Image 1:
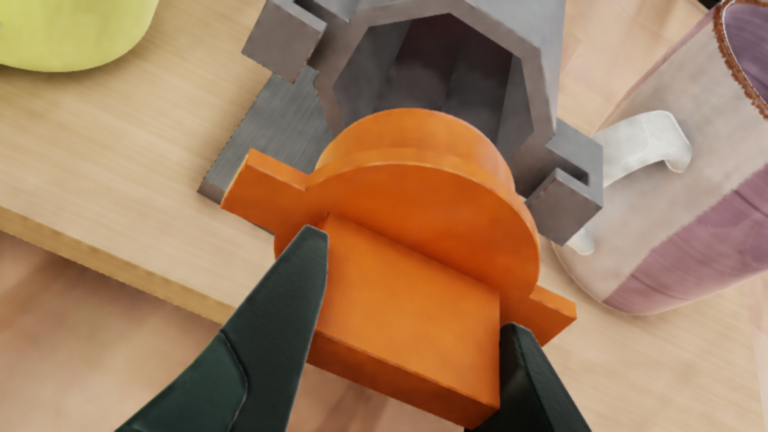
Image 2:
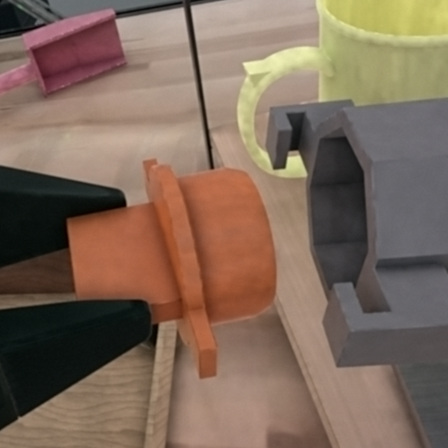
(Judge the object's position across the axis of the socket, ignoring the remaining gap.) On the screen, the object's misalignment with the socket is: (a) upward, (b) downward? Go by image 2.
(b) downward
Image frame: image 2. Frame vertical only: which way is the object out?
Toward the bottom
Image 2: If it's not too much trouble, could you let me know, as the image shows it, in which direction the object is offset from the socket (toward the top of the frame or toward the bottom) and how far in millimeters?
Toward the bottom of the frame, 4.6 mm
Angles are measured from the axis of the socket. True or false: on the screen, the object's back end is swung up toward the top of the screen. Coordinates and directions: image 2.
False
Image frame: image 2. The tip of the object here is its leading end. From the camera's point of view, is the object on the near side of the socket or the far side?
The far side.
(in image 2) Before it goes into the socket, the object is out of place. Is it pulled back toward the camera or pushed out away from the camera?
Pushed out
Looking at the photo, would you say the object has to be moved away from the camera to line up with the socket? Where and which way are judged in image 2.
No
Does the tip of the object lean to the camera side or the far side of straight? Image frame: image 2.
It leans to the far side, by 4.7°.
